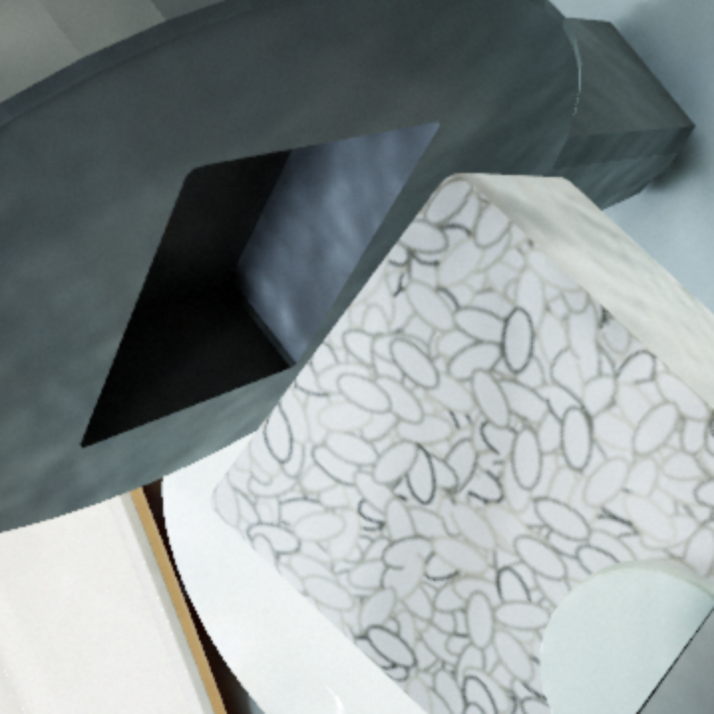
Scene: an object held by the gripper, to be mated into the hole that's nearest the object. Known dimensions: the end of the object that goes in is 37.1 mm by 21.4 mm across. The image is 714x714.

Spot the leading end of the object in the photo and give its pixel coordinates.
(390, 327)
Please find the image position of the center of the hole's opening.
(254, 290)
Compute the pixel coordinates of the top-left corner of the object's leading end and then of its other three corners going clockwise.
(450, 163), (560, 170), (347, 443), (199, 503)
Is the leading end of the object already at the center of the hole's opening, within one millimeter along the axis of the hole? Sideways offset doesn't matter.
No
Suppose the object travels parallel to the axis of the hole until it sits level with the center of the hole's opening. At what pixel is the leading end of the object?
(331, 251)
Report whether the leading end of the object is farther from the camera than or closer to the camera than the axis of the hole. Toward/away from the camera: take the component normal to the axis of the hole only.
Farther
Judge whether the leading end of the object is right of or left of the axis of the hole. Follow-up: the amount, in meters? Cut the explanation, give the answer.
0.0071 m right
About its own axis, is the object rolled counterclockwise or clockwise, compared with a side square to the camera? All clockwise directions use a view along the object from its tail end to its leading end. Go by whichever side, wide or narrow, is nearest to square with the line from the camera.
Counterclockwise
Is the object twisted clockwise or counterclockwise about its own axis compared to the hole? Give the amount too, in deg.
22 degrees clockwise
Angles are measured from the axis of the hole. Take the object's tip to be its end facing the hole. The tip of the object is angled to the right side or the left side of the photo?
It is angled to the left side.
